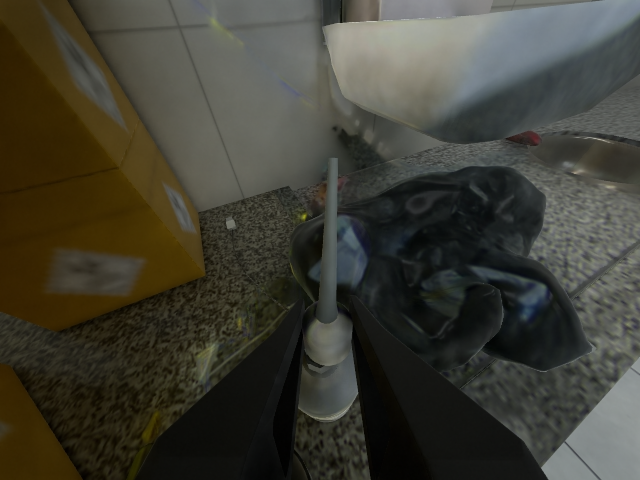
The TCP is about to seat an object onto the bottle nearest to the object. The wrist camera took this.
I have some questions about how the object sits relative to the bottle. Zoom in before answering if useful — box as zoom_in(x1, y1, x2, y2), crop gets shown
zoom_in(240, 240, 410, 410)
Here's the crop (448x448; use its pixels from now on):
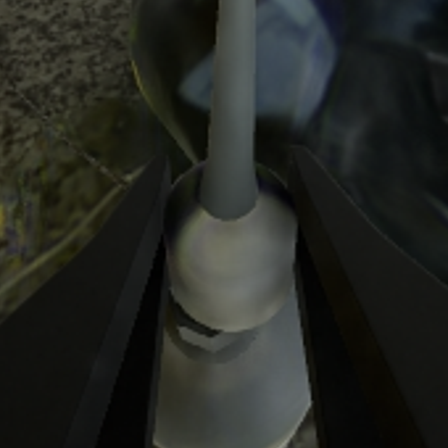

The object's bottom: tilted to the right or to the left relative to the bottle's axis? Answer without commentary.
Left

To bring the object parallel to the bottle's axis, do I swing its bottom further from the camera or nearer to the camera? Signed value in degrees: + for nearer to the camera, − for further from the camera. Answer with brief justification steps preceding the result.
If it were straight, the object would be seen about 17° from end-on
It's seen about 30° from end-on
Its tail end leans 30 - 17 = 13° further from the camera, so its bottom points nearer to the camera
Answer: -13
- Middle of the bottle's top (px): [209, 285]
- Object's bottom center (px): [231, 266]
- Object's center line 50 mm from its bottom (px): [225, 82]
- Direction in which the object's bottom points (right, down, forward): [0.04, 0.83, 0.55]
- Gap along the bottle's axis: 11.5 mm
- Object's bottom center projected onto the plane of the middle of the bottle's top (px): [232, 283]
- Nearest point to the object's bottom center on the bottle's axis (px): [206, 268]
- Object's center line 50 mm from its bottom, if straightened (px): [224, 147]
